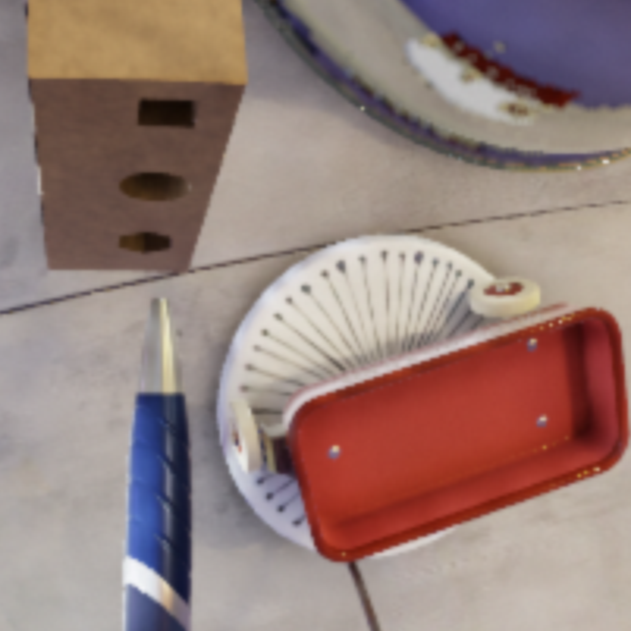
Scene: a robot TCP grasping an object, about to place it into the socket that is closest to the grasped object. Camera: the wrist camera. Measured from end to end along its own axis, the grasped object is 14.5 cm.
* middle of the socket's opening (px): (155, 187)
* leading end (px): (160, 299)
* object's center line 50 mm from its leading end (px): (157, 600)
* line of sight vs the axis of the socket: 66°
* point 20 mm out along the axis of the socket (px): (156, 294)
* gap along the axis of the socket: 22.6 mm
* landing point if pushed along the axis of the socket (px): (157, 174)
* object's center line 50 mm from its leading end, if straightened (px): (157, 606)
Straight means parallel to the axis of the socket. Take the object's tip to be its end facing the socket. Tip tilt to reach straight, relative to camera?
12° away from the camera.
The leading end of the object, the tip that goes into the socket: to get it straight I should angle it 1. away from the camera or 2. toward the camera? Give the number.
1
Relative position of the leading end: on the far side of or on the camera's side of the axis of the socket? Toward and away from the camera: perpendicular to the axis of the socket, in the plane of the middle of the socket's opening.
camera's side
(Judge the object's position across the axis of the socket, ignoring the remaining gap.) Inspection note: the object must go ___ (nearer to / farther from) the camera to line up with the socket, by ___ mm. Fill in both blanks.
Farther from, 5.3 mm
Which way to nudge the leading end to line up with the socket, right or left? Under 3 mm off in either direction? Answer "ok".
ok
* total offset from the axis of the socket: 5.3 mm
